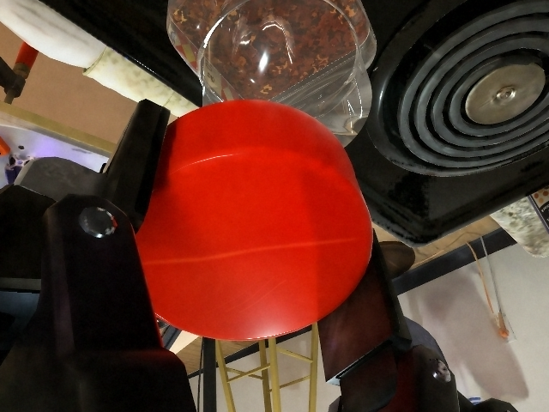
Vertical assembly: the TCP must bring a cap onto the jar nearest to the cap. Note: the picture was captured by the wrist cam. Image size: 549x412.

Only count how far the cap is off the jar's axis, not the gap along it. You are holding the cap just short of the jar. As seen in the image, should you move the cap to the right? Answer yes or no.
Yes

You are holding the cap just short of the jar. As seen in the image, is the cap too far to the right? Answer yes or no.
No

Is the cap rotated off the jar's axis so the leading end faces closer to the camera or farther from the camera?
Farther

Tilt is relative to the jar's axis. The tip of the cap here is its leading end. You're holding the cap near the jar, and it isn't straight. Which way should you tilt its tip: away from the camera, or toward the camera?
toward

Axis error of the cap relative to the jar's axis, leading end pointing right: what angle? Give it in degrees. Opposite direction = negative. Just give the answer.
-1

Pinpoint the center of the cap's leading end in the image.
(245, 202)

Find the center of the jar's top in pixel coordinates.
(287, 113)

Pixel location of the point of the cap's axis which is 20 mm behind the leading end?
(249, 256)

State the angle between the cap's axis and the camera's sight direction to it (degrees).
36°

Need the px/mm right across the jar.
3.4

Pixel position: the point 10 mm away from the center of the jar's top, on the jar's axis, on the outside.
(292, 137)

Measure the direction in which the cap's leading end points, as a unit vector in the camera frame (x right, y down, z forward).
[-0.10, -0.60, 0.80]

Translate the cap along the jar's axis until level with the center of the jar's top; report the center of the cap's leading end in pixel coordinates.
(238, 117)

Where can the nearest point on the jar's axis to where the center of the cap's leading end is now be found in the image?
(302, 197)

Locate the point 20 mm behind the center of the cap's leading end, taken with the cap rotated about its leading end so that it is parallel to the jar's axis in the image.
(250, 272)
